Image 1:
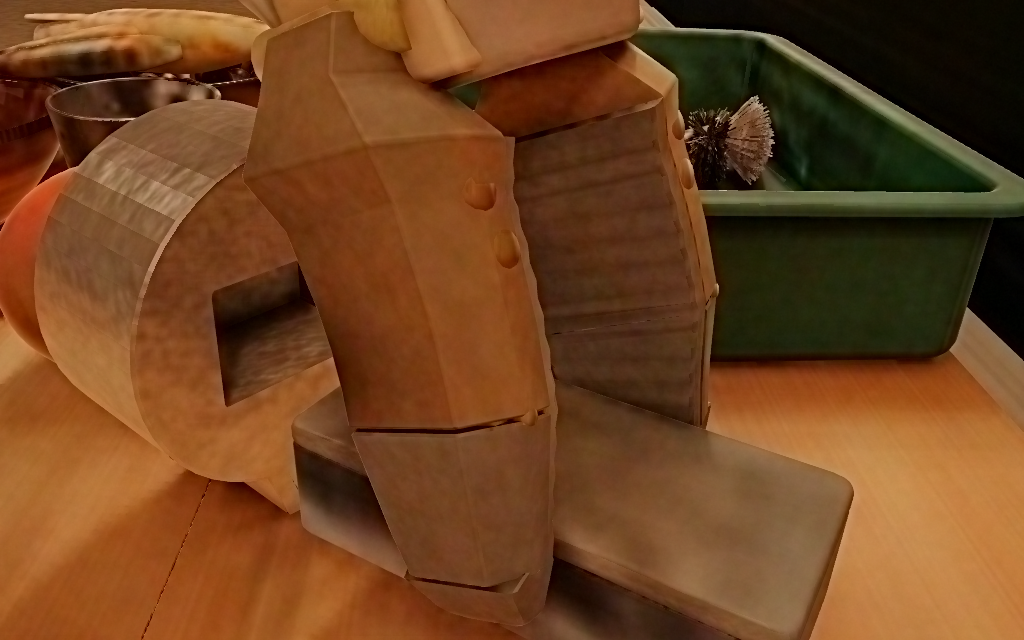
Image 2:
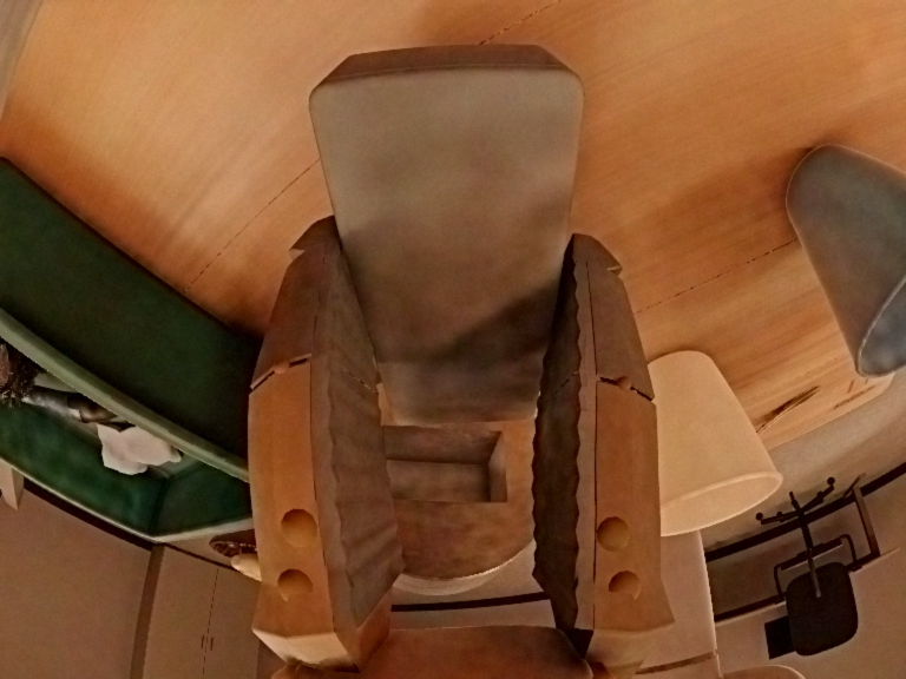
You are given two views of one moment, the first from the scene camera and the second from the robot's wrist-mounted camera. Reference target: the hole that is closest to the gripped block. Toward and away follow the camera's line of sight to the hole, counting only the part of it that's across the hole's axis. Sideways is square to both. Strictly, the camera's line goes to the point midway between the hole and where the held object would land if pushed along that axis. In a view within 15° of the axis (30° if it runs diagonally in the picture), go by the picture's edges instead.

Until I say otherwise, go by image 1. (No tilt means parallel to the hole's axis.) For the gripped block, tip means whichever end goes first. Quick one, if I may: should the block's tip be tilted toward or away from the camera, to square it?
Away
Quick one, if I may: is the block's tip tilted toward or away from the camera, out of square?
Toward
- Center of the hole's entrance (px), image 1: (302, 316)
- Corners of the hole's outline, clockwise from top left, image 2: (382, 424), (503, 431), (508, 502), (375, 497)
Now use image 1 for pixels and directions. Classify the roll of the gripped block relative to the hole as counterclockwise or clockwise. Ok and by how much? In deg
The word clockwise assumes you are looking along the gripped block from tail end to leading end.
Counterclockwise, 1°
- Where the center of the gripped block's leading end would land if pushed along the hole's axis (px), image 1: (291, 384)
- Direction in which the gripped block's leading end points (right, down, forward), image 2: [0.05, 0.66, 0.75]
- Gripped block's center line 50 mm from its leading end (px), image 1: (517, 488)
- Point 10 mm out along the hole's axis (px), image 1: (326, 328)
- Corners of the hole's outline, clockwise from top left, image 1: (210, 292), (373, 232), (376, 335), (225, 408)
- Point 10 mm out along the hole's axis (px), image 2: (444, 453)
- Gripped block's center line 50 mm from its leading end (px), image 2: (458, 298)
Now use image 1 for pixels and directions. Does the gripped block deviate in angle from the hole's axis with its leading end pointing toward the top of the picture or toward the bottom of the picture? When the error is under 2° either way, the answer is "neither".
Down
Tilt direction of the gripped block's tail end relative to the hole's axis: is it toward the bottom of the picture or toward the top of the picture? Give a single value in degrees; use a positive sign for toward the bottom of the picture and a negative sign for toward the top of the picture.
-7
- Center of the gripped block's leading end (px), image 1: (358, 423)
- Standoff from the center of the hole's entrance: 28 mm
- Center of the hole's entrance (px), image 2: (442, 463)
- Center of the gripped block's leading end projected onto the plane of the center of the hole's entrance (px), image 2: (455, 424)
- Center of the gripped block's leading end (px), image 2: (463, 389)
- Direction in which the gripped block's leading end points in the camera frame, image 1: [-0.86, -0.27, 0.43]
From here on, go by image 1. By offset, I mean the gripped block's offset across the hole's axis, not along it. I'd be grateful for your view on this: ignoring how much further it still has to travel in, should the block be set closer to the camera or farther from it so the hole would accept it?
closer
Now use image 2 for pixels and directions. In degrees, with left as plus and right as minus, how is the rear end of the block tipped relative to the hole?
+8°
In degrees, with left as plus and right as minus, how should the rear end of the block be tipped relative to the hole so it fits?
-8°
